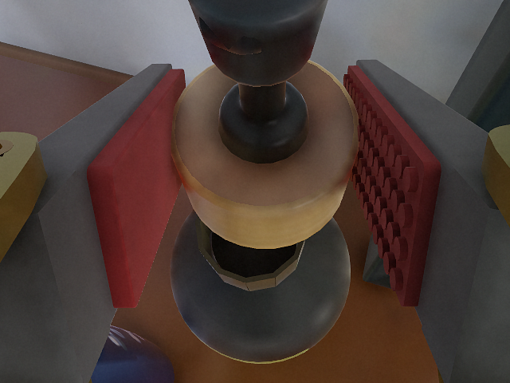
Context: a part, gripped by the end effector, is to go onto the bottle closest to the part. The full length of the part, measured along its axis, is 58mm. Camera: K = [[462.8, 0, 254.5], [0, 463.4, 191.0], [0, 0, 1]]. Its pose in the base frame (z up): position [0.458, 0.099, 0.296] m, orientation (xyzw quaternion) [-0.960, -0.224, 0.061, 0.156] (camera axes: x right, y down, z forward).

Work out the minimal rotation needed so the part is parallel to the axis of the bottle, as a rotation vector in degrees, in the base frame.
[5, 2, 0]
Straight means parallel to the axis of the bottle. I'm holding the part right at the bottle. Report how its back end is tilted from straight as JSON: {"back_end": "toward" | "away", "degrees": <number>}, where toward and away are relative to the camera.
{"back_end": "away", "degrees": 5}
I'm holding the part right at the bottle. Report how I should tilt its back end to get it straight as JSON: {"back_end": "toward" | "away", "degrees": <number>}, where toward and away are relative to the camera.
{"back_end": "toward", "degrees": 5}
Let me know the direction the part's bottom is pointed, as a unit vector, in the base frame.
[0.03, -0.09, -1.00]
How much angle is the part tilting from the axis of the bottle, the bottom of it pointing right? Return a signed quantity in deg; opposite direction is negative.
-1
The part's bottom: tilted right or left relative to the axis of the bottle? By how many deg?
Left, 1 deg
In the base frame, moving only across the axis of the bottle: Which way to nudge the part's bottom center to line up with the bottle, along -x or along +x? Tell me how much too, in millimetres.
-x, 2 mm
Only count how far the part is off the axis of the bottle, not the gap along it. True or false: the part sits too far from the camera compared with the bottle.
True
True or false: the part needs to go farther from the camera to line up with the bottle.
False
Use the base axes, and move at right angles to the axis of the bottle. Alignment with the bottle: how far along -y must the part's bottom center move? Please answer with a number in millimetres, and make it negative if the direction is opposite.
+7
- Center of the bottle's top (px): [250, 225]
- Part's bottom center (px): [265, 174]
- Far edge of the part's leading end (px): [255, 109]
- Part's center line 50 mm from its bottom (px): [259, 12]
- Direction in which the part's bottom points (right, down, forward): [0.04, 0.41, 0.91]
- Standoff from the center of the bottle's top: 24 mm
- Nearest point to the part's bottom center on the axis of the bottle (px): [244, 198]
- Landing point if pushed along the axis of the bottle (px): [267, 205]
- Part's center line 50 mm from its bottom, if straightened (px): [256, 39]
